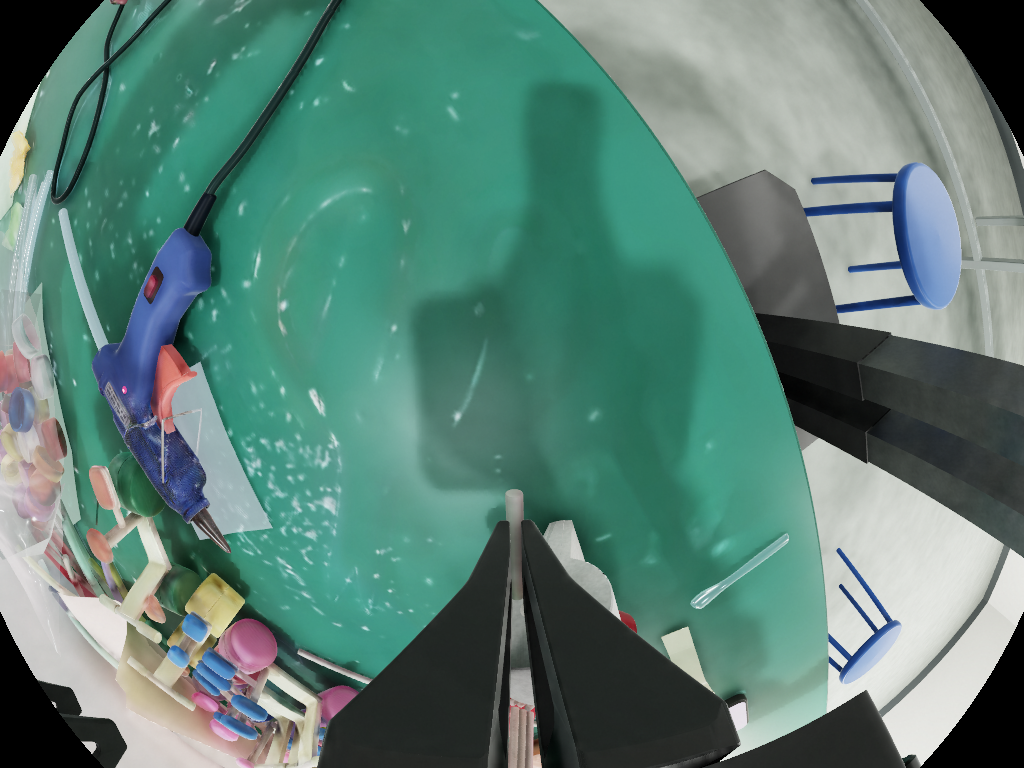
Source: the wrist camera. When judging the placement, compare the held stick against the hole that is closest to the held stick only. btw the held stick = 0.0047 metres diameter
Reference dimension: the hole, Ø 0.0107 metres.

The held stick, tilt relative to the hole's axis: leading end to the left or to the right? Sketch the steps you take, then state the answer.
Leading end at (517, 595)
30 mm back along its center line: (514, 516)
If it were straight, that would be at (482, 521)
The difference has a component of 31.3 px to the right
At about 3.68 px/mm, that's 31.3 / 3.68 = 8.5 mm
Its back end leans asin(8.5 / 30) = 16° that way, so its leading end points to the left
Final answer: left
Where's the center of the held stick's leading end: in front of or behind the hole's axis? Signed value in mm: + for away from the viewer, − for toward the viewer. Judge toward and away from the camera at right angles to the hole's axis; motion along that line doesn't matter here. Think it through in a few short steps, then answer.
Leading end at (517, 595), hole at (536, 606)
Gap along the axis ≈ 8.7 mm
Pushed straight in, it lands at (525, 613)
Its miss has a component of 1.8 px toward the viewer
Scale that way ≈ 2.08 px/mm
Offset = 1.8 / 2.08 = 0.9 mm
Final answer: -0.9
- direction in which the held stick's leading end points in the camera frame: [0.03, 0.98, 0.22]
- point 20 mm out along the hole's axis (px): (516, 563)
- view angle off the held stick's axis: 46°
